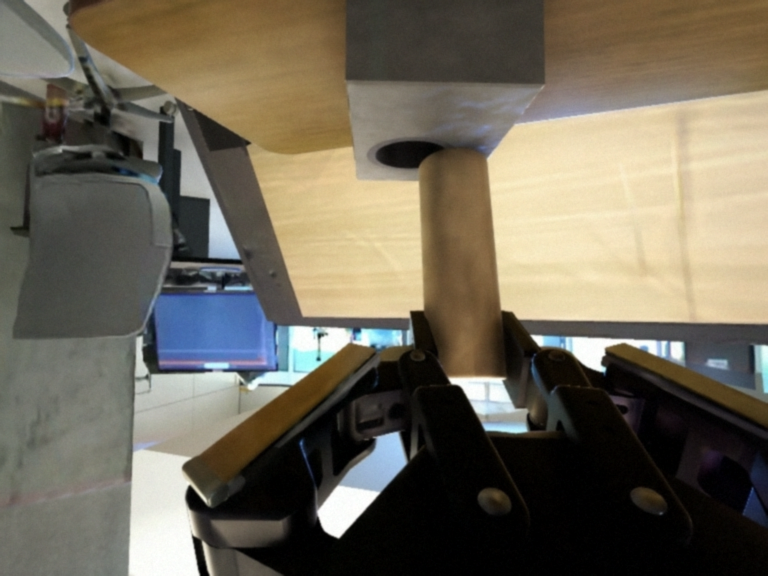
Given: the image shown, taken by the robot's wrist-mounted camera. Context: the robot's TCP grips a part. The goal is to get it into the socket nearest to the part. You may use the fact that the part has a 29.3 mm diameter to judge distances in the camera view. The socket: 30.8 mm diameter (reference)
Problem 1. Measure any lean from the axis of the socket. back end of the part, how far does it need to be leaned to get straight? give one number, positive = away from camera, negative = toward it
+13°
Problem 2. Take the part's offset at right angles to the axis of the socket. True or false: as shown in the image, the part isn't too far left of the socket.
True
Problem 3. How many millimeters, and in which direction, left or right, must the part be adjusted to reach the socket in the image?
17 mm, left
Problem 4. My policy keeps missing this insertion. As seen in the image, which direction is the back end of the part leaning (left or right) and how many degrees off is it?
Right, 2 degrees
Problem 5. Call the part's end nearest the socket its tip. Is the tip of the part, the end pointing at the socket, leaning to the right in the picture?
No
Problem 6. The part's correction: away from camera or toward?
Toward the camera.
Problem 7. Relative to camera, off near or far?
Far
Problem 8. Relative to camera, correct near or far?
Near
